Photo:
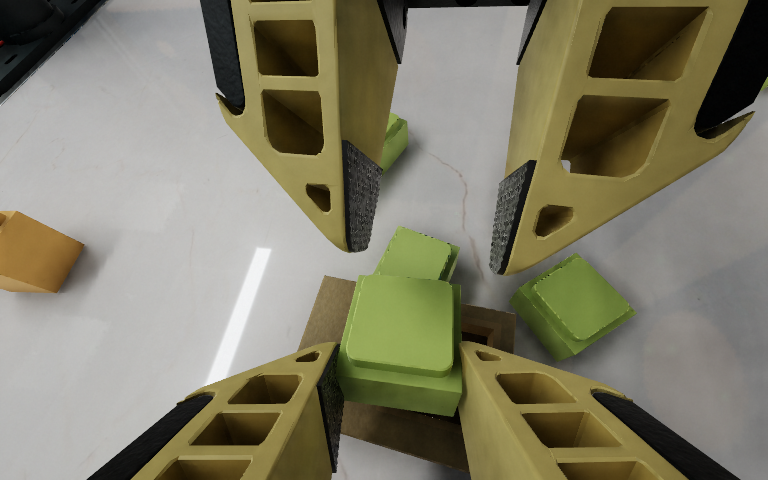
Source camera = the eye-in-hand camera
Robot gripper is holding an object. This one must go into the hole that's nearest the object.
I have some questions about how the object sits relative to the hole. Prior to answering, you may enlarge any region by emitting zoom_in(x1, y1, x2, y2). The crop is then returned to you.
zoom_in(240, 150, 570, 480)
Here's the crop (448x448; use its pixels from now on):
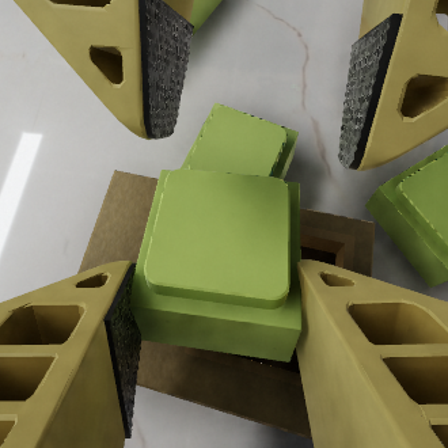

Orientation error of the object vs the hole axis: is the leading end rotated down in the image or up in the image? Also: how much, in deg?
16 degrees down

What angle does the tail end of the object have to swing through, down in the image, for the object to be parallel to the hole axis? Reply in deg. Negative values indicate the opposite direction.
+16

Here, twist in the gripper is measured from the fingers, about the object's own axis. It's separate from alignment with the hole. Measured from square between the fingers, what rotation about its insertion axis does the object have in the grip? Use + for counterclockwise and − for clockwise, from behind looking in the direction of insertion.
-8°

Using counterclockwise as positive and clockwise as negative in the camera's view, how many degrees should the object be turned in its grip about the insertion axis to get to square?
+8°

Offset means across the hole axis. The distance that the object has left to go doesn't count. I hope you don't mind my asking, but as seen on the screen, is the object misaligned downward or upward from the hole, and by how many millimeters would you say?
Upward, 1.8 mm

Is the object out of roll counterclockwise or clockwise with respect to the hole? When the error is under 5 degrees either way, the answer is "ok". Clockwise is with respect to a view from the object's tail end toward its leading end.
Counterclockwise

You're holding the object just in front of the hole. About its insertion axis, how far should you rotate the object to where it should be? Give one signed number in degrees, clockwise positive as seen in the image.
+7°

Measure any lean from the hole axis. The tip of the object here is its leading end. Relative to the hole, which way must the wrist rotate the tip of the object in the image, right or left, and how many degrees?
Right, 4 degrees

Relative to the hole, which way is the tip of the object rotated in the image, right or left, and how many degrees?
Left, 4 degrees

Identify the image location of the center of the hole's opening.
[273, 292]

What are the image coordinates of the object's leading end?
[221, 278]

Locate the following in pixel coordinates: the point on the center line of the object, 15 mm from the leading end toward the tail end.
[221, 247]

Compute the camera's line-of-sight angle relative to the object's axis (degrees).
24

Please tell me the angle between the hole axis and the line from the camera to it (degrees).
8

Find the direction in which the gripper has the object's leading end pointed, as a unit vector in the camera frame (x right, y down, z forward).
[0.04, 0.70, 0.72]

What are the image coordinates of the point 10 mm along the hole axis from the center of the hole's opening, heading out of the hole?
[275, 286]

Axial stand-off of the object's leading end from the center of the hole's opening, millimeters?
Hard to tell from nearly end-on: roughly 1 to 14 mm. A look from the side would settle it.

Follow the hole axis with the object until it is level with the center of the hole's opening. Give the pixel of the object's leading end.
[223, 285]

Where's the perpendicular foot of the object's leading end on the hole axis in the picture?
[275, 285]

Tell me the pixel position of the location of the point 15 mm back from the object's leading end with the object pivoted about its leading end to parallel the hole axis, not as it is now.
[216, 266]
